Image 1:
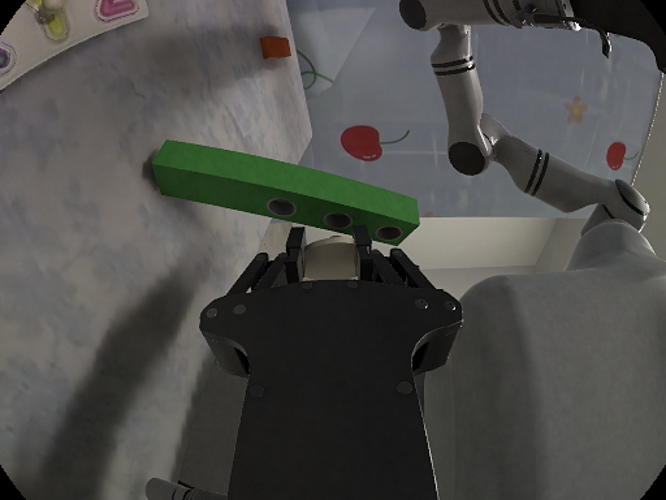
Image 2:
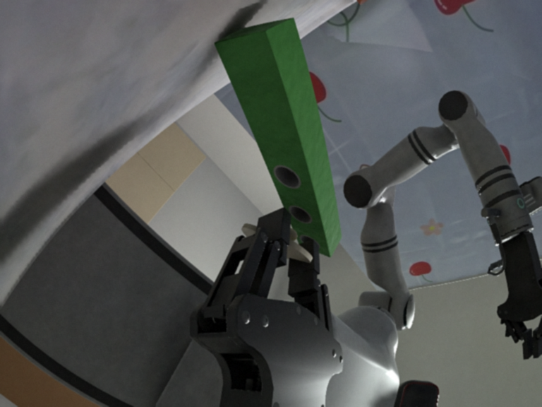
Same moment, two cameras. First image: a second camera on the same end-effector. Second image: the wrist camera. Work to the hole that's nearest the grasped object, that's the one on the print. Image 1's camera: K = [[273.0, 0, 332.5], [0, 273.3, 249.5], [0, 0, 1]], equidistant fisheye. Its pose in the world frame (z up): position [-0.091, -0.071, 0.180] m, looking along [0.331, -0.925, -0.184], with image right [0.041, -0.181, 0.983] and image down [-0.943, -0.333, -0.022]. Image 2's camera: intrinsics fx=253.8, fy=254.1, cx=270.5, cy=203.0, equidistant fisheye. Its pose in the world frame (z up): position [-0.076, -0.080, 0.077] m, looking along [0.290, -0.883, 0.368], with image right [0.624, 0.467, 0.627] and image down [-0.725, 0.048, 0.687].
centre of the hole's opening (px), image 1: [337, 220]
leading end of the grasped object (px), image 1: [336, 238]
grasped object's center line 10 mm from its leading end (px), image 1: [337, 253]
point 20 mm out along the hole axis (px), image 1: [335, 250]
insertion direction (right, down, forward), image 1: [0.07, -0.88, 0.48]
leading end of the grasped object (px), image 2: [290, 228]
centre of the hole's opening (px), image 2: [300, 214]
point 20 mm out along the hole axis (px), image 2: [284, 238]
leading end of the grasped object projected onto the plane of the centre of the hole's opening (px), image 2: [300, 214]
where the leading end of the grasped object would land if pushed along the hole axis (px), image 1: [337, 220]
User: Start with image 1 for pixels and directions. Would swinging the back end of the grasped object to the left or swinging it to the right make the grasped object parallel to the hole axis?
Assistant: left
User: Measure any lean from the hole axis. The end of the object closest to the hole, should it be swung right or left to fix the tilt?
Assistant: It should be swung right.
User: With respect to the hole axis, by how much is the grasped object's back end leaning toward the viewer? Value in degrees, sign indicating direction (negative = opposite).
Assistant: 0
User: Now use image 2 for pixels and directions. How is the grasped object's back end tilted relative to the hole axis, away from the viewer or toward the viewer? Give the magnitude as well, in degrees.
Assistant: 4° away
